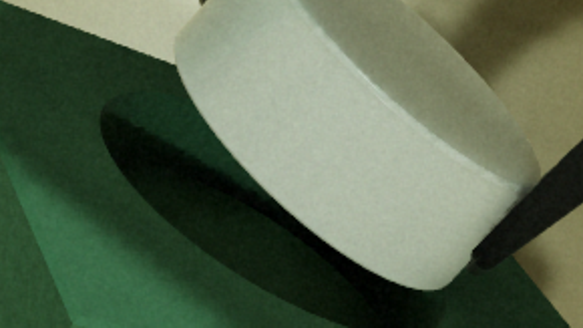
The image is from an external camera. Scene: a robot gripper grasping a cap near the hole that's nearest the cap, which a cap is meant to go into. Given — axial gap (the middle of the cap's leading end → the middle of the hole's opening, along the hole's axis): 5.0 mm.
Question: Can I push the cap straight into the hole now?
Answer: Not yet. Tilt the cap's tail end 10° left, pivoting on its leading end. Move the cap 9.1 mm closer to the camera. Then slide it straight in.

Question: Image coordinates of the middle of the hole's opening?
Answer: [276, 207]

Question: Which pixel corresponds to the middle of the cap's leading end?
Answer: [315, 154]

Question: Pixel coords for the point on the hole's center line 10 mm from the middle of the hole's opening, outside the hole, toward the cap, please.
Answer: [321, 137]

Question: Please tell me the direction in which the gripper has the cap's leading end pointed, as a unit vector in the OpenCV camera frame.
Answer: [-0.66, 0.73, 0.18]

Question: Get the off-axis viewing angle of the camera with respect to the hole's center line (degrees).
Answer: 70

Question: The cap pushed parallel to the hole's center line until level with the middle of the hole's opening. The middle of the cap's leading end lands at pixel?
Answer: [294, 187]
